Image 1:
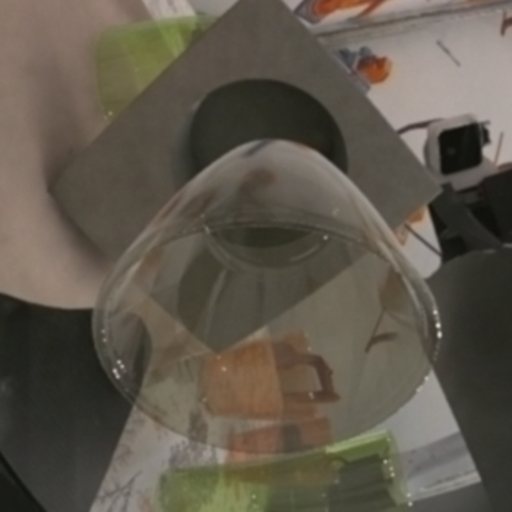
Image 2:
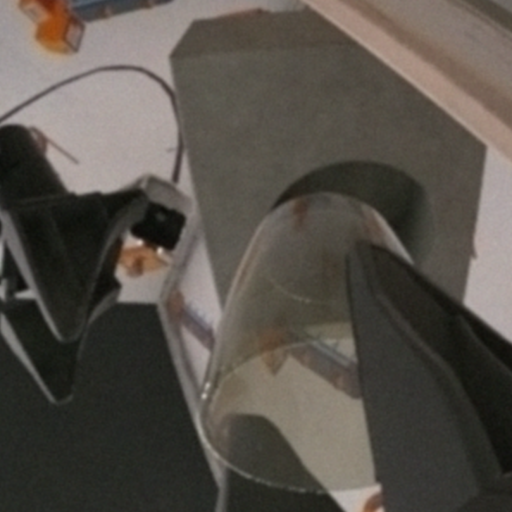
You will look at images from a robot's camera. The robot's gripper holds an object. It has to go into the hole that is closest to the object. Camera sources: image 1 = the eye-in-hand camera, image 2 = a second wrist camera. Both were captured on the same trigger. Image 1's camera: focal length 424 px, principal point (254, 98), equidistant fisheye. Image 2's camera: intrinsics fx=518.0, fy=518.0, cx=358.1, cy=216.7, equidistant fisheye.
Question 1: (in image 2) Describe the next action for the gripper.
Swing the object's back end 3° to the far side, pivoting on its leading end. Move the object 12.2 mm right and 4.3 mm to the far side. Then slide it straight in.
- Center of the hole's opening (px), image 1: (258, 168)
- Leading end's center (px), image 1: (273, 208)
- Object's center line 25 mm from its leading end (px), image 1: (271, 242)
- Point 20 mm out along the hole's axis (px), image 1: (255, 185)
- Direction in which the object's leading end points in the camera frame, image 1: [0.06, -0.20, 0.98]
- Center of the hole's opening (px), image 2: (352, 237)
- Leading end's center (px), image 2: (323, 254)
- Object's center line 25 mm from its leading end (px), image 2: (326, 297)
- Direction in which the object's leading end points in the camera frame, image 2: [-0.09, -0.54, 0.84]
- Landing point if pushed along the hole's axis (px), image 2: (320, 233)
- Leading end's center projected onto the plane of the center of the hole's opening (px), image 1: (273, 195)
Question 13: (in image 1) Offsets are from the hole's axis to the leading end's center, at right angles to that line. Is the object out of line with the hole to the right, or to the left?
right
